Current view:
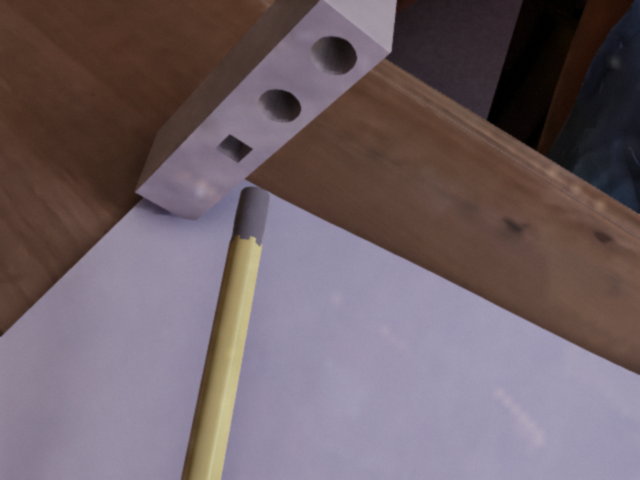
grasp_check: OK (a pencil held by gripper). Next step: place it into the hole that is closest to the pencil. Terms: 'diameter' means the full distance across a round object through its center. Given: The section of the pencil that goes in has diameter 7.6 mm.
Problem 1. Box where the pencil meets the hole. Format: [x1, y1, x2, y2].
[140, 10, 470, 340]
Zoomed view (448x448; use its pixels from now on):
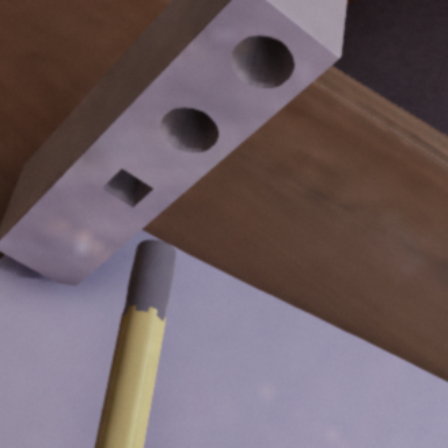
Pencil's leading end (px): (156, 248)
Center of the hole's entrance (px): (189, 130)
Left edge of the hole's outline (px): (160, 123)
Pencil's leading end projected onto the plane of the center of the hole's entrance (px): (188, 120)
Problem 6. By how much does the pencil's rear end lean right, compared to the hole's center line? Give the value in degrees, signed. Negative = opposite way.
+3
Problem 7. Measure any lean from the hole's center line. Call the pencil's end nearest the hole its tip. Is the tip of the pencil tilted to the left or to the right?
The tip is tilted to the left.
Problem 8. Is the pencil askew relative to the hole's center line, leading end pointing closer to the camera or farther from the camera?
Closer
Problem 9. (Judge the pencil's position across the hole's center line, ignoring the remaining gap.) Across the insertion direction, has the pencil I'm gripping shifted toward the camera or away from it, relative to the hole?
It has shifted toward the camera.
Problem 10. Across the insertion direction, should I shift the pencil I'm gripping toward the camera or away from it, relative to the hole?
I should shift it away from the camera.
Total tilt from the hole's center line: 7°
